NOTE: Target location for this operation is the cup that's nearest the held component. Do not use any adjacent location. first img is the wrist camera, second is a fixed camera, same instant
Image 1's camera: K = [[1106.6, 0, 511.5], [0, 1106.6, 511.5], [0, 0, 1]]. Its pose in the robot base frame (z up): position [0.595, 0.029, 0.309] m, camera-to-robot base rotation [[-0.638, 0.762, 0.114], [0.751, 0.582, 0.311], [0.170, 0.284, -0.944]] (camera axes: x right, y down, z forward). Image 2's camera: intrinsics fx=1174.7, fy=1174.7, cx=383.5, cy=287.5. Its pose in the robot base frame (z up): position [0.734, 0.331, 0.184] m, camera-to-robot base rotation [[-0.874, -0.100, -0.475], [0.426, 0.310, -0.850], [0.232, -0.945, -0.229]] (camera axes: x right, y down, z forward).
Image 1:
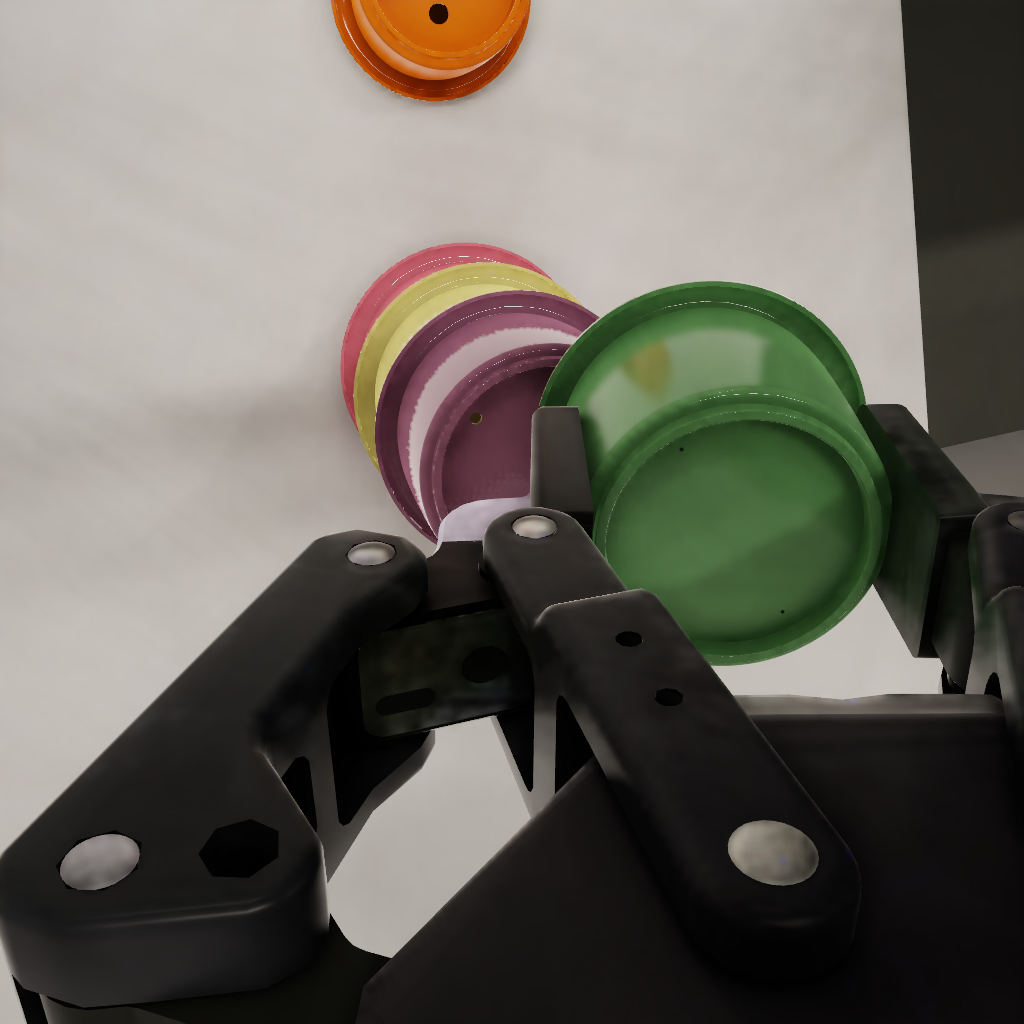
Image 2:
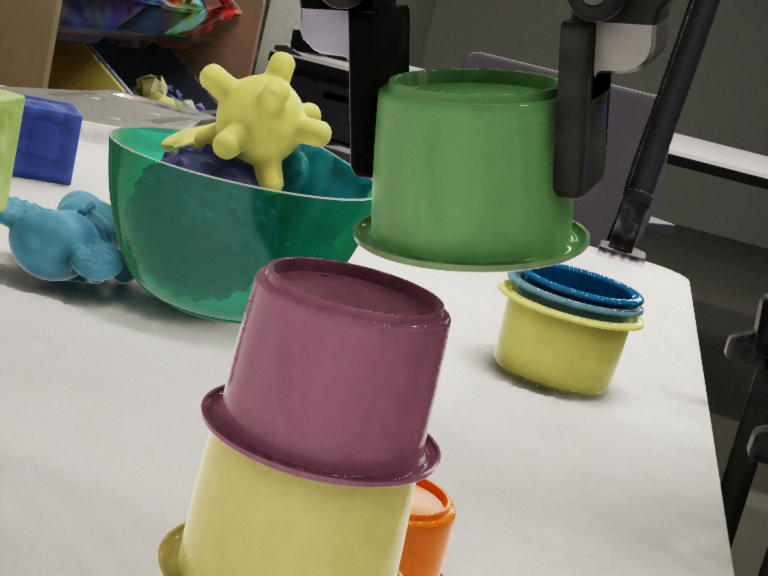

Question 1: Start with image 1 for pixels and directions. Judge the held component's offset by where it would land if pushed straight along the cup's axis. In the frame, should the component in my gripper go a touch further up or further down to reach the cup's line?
down

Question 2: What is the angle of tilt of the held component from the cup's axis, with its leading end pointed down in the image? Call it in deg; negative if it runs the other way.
-9

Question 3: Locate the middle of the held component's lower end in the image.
[697, 440]

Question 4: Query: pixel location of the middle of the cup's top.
[551, 476]

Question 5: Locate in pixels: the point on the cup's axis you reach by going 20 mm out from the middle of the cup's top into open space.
[576, 507]

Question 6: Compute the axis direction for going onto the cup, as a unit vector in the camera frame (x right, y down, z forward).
[-0.17, -0.28, 0.94]

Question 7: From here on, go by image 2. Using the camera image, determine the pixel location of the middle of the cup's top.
[356, 284]

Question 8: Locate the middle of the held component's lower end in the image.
[470, 239]

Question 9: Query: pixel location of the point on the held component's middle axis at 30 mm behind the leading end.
[475, 111]

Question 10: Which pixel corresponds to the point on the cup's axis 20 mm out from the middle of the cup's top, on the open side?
[376, 202]

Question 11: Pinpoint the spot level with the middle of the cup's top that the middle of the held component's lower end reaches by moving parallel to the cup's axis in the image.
[453, 306]

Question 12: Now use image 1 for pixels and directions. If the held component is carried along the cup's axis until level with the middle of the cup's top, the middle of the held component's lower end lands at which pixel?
[667, 420]

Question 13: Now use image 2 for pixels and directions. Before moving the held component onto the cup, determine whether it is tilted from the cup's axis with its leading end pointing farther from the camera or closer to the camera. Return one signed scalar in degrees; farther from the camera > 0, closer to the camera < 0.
6

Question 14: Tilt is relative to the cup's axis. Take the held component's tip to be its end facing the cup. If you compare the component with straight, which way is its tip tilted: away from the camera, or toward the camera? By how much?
Away from the camera, 6 degrees
